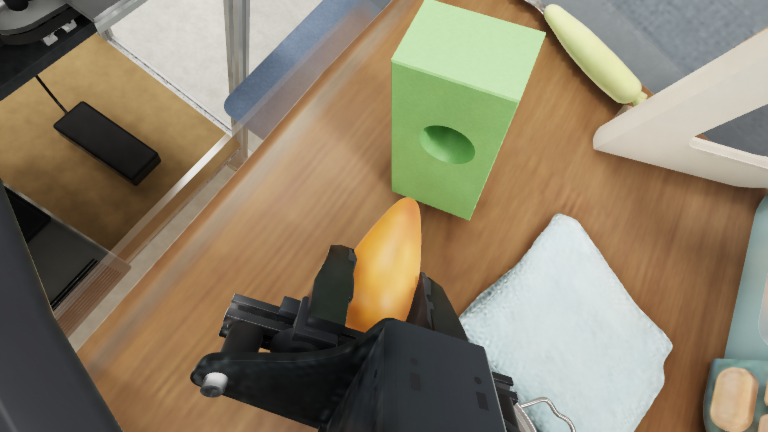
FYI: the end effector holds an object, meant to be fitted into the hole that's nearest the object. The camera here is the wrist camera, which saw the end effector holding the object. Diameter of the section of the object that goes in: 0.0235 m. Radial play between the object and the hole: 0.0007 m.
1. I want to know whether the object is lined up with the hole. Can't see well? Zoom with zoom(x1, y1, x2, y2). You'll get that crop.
zoom(250, 20, 590, 360)
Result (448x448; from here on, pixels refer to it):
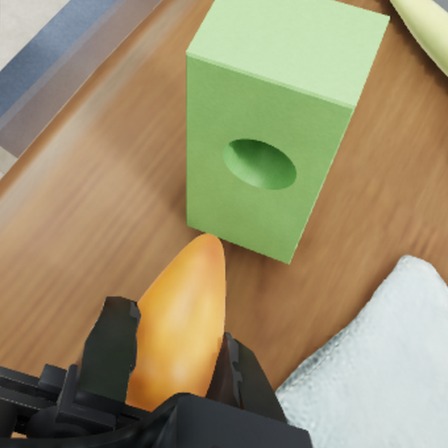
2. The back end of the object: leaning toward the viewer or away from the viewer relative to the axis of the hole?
Away
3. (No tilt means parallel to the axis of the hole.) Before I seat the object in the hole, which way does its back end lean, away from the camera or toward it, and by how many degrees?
Away from the camera, by 12 degrees.
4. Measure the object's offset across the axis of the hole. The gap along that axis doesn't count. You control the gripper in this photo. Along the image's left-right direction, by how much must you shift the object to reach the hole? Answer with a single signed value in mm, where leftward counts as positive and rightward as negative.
-4.3 mm
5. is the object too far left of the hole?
yes
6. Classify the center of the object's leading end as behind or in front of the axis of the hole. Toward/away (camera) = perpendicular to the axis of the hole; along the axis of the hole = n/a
Behind
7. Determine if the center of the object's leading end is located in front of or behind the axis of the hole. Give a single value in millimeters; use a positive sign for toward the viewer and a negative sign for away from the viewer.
-8.5
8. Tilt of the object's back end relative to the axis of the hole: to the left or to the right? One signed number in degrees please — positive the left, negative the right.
-3
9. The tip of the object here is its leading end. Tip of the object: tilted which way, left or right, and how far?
3° to the left
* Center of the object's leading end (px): (212, 234)
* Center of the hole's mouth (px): (258, 165)
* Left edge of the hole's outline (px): (223, 149)
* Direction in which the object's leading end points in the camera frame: [0.36, -0.92, 0.18]
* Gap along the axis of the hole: 25.1 mm
